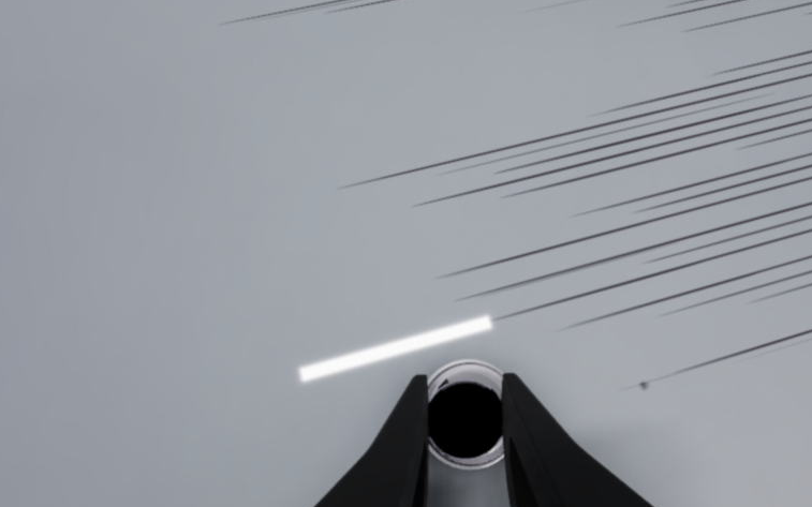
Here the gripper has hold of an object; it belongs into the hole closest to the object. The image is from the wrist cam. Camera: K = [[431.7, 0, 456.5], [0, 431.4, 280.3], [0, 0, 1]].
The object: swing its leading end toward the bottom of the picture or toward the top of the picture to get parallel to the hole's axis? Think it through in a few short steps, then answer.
Leading end at (465, 416)
10 mm back along its center line: (466, 432)
If it were straight, that would be at (467, 417)
The difference has a component of 14.7 px toward the bottom of the picture
At about 4.51 px/mm, that's 14.7 / 4.51 = 3.3 mm
Its tail end leans asin(3.3 / 10) = 19° that way, so its leading end points toward the top of the picture
Answer: Down
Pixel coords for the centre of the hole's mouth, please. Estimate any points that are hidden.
(470, 412)
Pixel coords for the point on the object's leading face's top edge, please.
(465, 377)
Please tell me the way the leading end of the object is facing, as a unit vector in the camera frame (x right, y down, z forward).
[-0.02, -0.05, 1.00]
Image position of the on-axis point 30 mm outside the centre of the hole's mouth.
(479, 415)
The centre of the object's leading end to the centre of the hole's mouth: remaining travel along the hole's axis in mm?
Can't tell exactly when looking along the axis: about 0 to 13 mm. A side view would help.
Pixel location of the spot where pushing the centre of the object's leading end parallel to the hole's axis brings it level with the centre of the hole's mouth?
(464, 415)
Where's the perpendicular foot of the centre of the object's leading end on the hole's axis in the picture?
(471, 413)
